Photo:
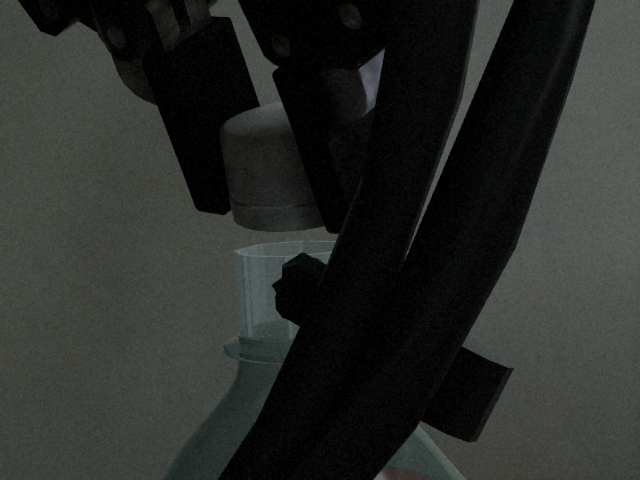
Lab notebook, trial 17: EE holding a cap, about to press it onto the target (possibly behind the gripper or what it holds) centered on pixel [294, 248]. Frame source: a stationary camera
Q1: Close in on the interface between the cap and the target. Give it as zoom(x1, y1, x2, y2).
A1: zoom(180, 80, 470, 370)
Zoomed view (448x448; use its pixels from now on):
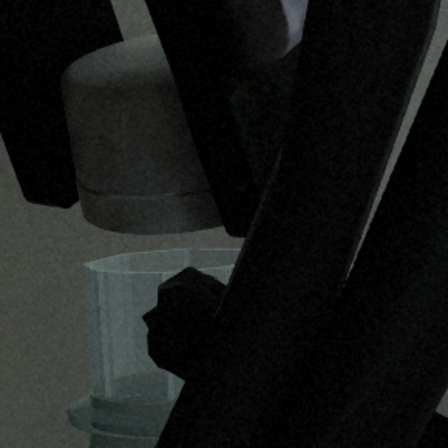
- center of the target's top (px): (176, 259)
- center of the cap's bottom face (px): (194, 195)
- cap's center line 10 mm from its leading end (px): (183, 126)
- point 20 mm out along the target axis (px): (168, 113)
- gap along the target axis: 8.6 mm
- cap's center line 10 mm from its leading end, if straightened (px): (190, 122)
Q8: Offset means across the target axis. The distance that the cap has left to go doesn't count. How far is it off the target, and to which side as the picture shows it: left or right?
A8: 3.0 mm to the right
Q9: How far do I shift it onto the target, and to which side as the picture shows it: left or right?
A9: 3.0 mm to the left
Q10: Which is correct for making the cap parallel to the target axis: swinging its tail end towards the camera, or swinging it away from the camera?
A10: away
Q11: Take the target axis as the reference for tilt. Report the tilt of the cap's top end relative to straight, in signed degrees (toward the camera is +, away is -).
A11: +12.1°
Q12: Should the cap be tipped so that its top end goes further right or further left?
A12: right
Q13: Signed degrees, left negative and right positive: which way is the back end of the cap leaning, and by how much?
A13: -5.9°
